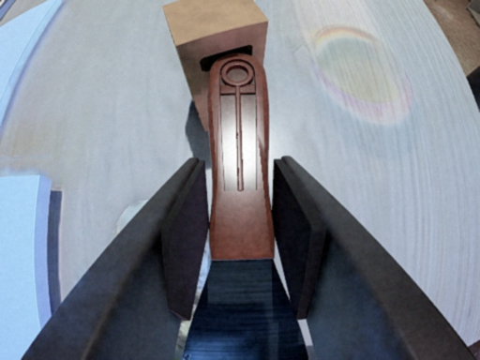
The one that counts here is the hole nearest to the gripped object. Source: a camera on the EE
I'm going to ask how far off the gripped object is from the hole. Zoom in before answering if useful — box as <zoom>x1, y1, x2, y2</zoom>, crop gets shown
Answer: <zoom>160, 0, 420, 260</zoom>
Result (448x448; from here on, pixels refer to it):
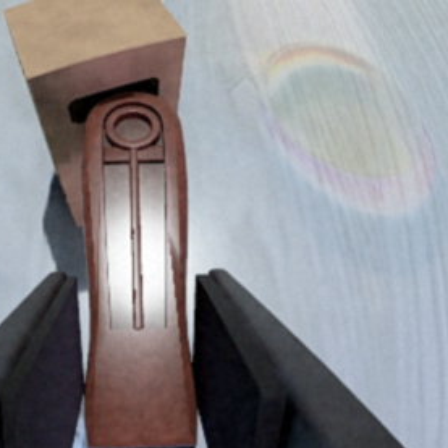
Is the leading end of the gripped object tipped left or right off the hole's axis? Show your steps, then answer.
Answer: Leading end at (132, 100)
50 mm back along its center line: (135, 247)
If it were straight, that would be at (200, 236)
The difference has a component of 62.8 px left
At about 3.9 px/mm, that's 62.8 / 3.9 = 16.1 mm
Its back end leans asin(16.1 / 50) = 19° that way, so its leading end points right
=> Right
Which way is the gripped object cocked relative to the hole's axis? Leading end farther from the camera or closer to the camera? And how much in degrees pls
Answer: 6° farther
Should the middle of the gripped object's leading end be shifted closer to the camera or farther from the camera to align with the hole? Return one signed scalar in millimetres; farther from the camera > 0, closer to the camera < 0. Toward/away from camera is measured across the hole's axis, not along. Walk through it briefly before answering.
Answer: Leading end at (132, 100), hole at (115, 100)
Gap along the axis ≈ 1.6 mm
Pushed straight in, it lands at (130, 96)
Its miss has a component of 3.1 px farther from the camera
Scale that way ≈ 2.02 px/mm
Offset = 3.1 / 2.02 = 1.5 mm
=> -1.5
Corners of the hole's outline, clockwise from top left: (66, 102), (159, 75), (158, 100), (72, 126)
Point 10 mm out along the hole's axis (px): (126, 123)
